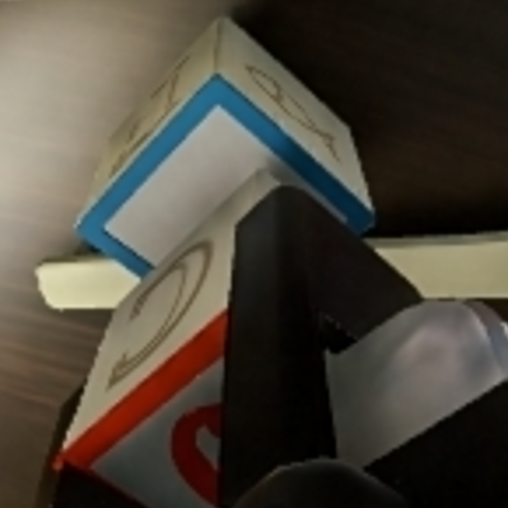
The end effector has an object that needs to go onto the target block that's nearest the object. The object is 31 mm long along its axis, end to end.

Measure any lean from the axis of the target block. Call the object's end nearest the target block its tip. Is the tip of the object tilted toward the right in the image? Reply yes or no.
yes

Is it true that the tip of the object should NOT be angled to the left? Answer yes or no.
no

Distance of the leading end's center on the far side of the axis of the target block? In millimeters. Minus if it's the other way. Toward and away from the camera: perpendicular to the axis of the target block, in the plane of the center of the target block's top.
+10.3
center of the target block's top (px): (223, 226)
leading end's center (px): (267, 309)
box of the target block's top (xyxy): [68, 73, 384, 348]
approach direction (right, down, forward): [0.07, -0.65, 0.76]
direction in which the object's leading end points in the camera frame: [0.13, -0.59, 0.80]
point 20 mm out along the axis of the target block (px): (212, 324)
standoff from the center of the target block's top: 3.4 mm
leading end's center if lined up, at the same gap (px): (221, 240)
